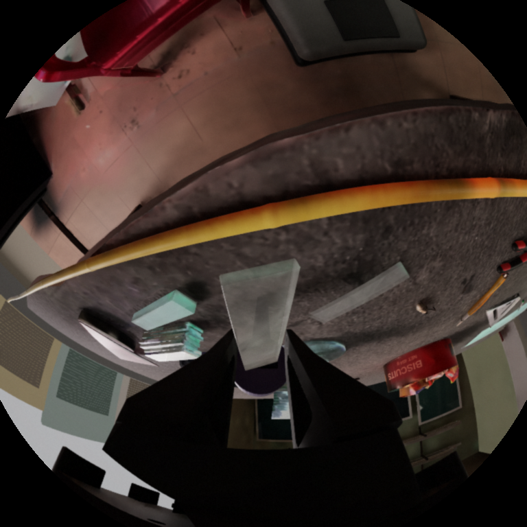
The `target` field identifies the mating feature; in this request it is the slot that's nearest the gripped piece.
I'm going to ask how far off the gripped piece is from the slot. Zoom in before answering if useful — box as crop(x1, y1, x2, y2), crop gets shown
crop(200, 280, 300, 380)
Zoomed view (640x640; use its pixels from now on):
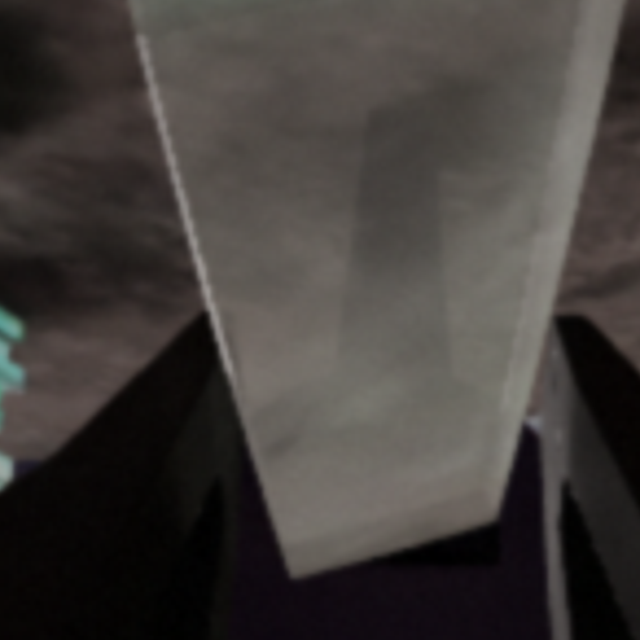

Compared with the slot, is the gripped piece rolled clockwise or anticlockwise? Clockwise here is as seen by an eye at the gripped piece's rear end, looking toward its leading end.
anticlockwise

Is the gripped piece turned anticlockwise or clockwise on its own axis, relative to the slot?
anticlockwise

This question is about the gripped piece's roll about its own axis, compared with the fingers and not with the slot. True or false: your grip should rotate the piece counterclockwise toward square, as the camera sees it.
False

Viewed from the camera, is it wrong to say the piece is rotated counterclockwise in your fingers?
No

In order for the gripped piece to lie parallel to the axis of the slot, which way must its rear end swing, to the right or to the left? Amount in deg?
right, 3°

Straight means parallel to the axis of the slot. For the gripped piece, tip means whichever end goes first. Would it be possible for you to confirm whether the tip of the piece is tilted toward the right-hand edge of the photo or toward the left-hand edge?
It is tilted toward the right-hand edge.

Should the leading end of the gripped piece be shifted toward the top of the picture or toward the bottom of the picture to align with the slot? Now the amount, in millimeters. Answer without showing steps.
down, 0.2 mm

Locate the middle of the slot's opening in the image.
[389, 541]

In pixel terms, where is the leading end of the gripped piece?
[390, 535]

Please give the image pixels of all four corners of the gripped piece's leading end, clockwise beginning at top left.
[281, 546], [485, 488], [497, 521], [291, 580]

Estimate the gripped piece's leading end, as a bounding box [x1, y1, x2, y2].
[281, 488, 497, 580]

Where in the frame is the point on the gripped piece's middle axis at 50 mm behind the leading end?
[389, 405]

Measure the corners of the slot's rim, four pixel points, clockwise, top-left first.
[279, 513], [499, 522], [500, 566], [276, 557]

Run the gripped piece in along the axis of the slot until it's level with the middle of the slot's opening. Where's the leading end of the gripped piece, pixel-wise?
[388, 539]

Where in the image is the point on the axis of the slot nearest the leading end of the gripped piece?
[390, 536]
